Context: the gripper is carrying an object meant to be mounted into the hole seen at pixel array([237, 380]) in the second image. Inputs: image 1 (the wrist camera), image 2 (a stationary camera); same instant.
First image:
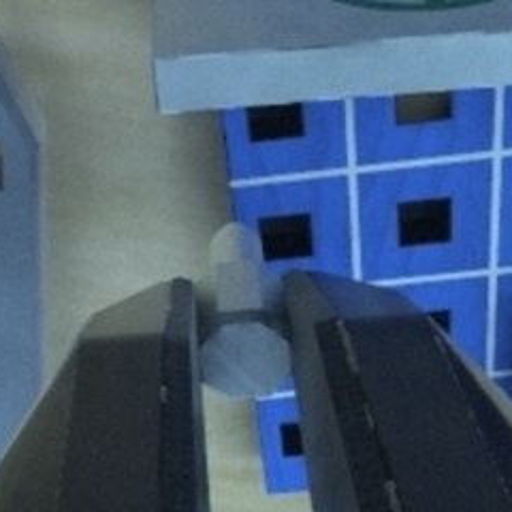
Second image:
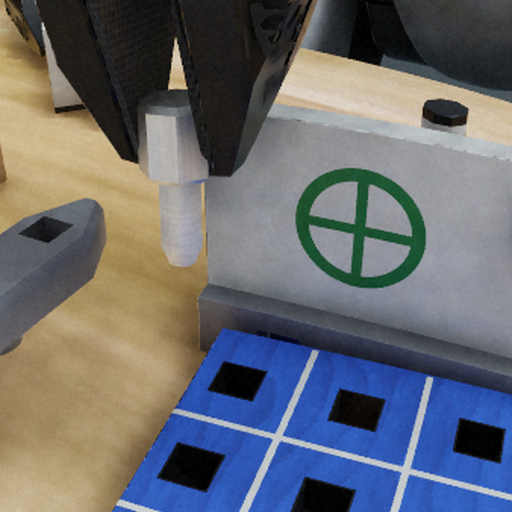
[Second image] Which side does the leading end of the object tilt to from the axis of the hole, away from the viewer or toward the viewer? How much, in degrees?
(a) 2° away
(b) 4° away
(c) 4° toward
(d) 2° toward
c

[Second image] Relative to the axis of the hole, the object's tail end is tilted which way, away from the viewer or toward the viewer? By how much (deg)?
Away, 4°

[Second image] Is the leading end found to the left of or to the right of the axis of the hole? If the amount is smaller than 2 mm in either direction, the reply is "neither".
Left

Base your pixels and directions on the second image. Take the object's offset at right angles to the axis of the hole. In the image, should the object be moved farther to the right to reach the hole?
Yes
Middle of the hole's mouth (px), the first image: [275, 115]
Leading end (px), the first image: [235, 236]
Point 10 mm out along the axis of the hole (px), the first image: [281, 145]
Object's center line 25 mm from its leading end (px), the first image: [244, 349]
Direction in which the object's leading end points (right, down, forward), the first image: [0.04, -0.41, 0.91]
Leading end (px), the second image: [182, 261]
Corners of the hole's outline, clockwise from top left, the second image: [224, 362], [265, 372], [251, 400], [209, 389]
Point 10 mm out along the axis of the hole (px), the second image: [238, 336]
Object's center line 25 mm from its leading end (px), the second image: [176, 110]
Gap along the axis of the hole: 26 mm
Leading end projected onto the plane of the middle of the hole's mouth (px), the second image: [188, 384]
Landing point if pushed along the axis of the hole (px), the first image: [225, 144]
